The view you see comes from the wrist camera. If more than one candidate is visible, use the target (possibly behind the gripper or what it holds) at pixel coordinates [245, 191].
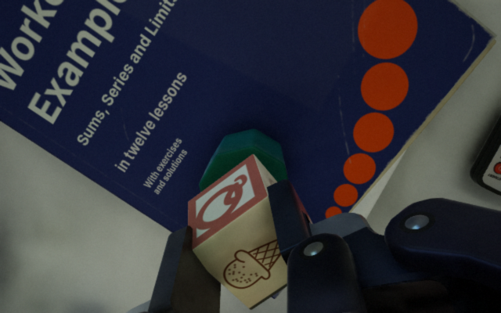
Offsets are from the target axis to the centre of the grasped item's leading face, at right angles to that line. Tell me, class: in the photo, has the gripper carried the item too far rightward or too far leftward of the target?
It has carried it too far rightward.
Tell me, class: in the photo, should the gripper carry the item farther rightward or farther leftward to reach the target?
It should carry it farther leftward.
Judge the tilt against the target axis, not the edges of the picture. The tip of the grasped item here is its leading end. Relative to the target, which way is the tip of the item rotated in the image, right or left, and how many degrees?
Left, 10 degrees
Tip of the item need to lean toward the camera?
No
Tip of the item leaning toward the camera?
Yes
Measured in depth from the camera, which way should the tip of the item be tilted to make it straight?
Away from the camera
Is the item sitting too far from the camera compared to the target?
No
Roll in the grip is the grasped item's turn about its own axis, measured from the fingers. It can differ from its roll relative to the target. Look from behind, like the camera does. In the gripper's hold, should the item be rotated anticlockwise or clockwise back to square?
It should be rotated clockwise by 11 degrees.
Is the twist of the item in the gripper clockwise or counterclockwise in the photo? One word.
counterclockwise
